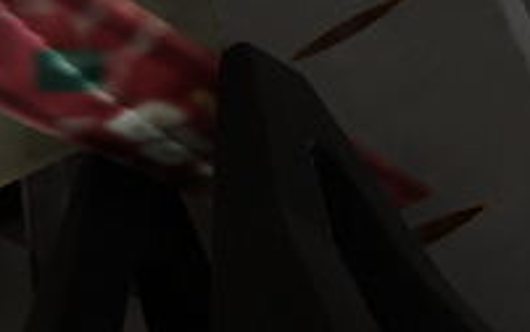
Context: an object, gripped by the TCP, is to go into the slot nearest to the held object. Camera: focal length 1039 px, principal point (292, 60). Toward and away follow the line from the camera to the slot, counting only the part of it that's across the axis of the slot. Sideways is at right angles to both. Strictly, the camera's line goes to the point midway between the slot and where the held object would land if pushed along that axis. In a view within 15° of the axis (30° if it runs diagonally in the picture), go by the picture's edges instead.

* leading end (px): (375, 221)
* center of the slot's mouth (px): (415, 239)
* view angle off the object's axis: 36 deg
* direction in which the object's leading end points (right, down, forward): [0.58, 0.38, 0.72]
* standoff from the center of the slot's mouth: 0.0101 m
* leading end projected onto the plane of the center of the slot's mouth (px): (401, 236)
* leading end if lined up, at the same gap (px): (389, 224)

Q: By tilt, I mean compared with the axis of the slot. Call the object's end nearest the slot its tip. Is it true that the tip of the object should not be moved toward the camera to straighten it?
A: Yes

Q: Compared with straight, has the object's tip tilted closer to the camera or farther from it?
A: Closer to the camera.

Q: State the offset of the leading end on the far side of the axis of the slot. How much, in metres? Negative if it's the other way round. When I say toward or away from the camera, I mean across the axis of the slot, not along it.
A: 0.0026
